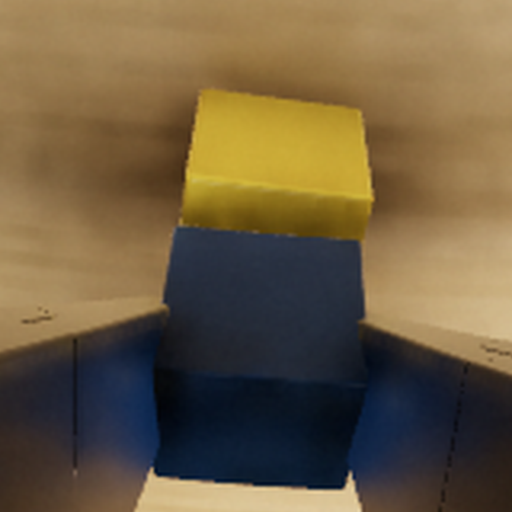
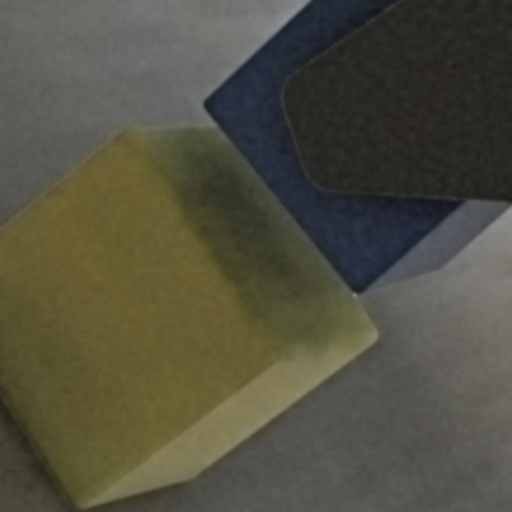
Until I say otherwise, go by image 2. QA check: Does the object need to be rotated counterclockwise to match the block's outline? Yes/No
No

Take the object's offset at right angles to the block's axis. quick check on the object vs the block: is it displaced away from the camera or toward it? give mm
away from the camera, 0.7 mm

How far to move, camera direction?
0.7 mm toward the camera.

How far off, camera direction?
0.7 mm too far from the camera.

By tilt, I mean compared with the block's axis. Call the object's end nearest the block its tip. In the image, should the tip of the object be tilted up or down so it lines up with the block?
up

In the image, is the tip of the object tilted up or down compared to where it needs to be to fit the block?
down

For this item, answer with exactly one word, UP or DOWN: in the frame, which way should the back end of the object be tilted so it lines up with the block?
DOWN
